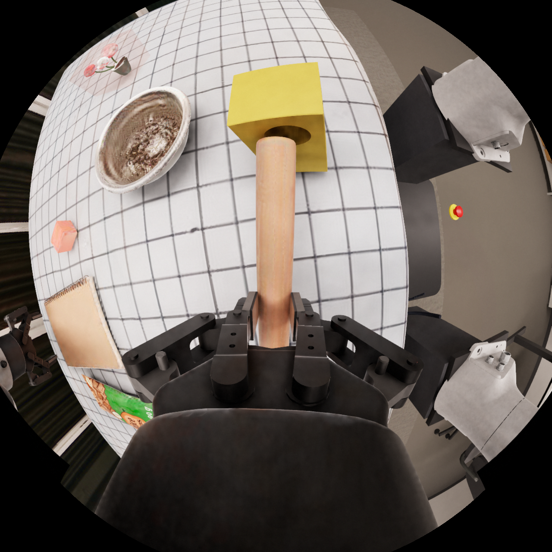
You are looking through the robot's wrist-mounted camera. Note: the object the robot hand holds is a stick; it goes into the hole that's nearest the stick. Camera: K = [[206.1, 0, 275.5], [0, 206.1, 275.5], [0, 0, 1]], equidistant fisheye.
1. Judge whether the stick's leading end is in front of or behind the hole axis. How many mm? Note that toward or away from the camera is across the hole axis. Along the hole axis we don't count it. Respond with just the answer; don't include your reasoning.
1 mm in front
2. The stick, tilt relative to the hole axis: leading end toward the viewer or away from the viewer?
Toward
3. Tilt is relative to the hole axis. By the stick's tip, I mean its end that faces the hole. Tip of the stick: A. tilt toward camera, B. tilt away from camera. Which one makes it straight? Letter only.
B
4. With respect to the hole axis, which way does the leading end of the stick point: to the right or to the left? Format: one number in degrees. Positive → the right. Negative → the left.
0.2
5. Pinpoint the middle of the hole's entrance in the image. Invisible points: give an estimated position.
[287, 136]
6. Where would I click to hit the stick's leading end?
[275, 140]
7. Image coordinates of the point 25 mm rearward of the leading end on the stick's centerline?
[275, 174]
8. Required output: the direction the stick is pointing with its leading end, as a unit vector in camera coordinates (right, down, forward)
[0.01, -0.93, -0.36]
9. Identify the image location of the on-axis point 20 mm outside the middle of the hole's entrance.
[287, 161]
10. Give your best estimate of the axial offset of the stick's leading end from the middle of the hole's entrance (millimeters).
4
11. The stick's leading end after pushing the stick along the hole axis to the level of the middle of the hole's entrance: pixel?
[275, 135]
